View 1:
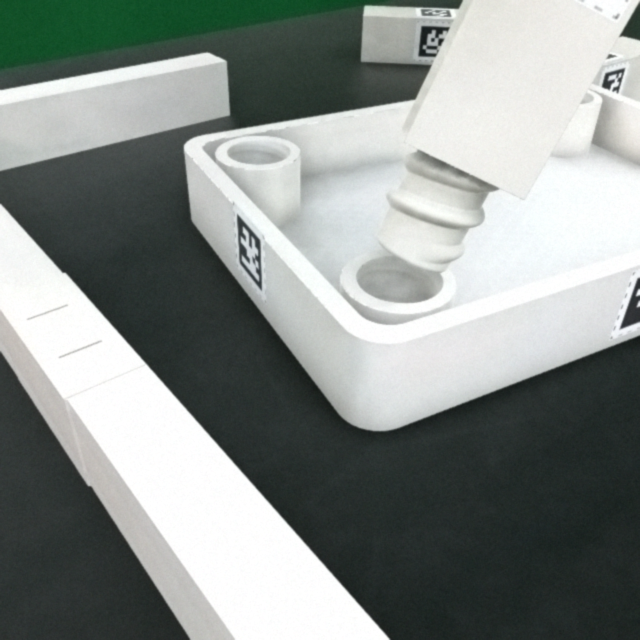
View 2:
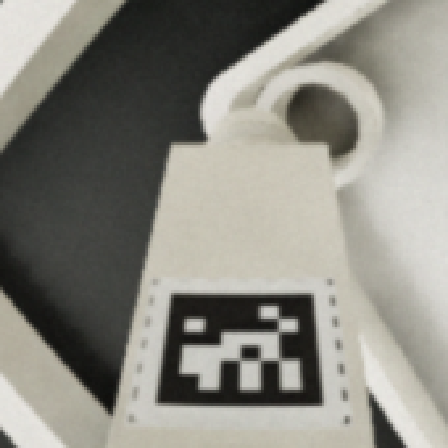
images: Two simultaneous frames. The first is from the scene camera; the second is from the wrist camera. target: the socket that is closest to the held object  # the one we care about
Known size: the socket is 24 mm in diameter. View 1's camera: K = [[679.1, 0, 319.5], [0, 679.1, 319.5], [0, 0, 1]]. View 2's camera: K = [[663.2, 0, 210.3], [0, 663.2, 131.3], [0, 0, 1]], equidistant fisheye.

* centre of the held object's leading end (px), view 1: (409, 254)
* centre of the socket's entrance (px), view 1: (399, 278)
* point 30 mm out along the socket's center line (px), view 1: (410, 180)
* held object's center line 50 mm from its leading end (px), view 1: (509, 63)
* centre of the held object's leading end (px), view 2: (251, 143)
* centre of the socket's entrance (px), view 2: (312, 131)
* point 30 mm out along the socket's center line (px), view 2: (288, 149)
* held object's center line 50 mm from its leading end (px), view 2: (248, 288)
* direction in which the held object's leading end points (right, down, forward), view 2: [0.06, -0.48, 0.87]
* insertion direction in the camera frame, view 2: [0.32, -0.13, 0.94]
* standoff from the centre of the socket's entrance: 15.2 mm
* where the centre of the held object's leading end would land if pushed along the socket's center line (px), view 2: (266, 135)
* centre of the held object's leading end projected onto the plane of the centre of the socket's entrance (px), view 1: (404, 303)
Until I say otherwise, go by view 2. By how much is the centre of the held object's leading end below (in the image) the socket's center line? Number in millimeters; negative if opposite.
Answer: 1.5
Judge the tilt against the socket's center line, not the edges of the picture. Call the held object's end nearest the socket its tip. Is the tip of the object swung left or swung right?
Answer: It's swung left.
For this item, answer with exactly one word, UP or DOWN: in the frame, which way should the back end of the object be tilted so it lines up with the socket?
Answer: UP
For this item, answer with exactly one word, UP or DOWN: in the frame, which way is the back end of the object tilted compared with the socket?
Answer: DOWN
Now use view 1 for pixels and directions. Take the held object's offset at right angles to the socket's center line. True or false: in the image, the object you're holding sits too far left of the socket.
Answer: False
